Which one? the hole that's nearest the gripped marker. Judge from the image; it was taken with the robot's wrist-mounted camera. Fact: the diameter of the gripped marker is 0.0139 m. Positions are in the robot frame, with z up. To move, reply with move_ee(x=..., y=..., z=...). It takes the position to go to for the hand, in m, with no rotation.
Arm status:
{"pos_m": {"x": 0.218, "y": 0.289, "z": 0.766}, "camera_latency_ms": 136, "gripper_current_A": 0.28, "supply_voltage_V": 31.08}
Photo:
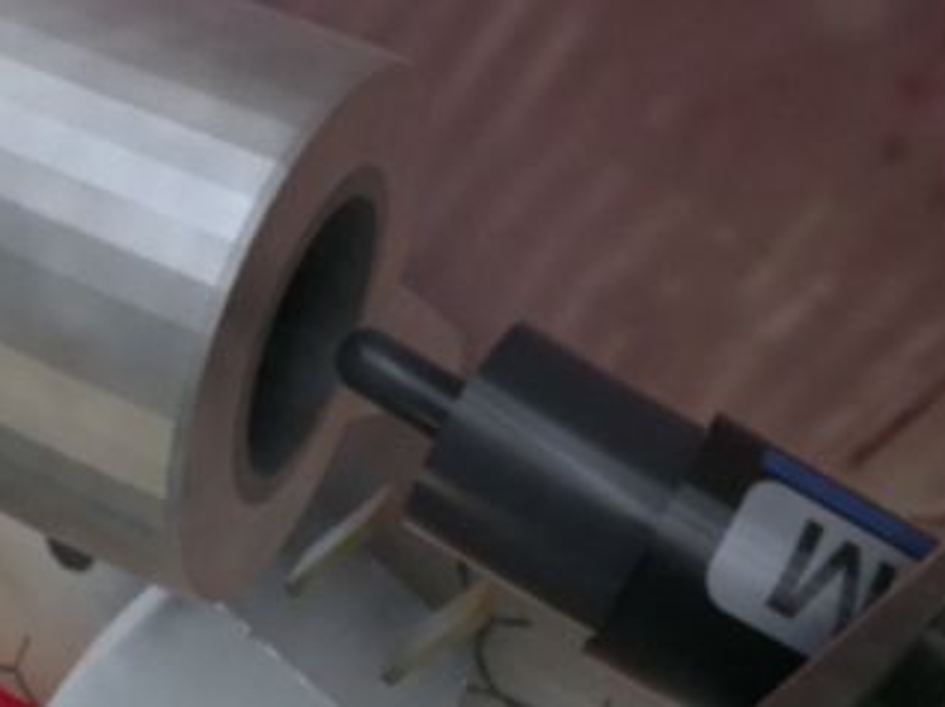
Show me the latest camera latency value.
136 ms
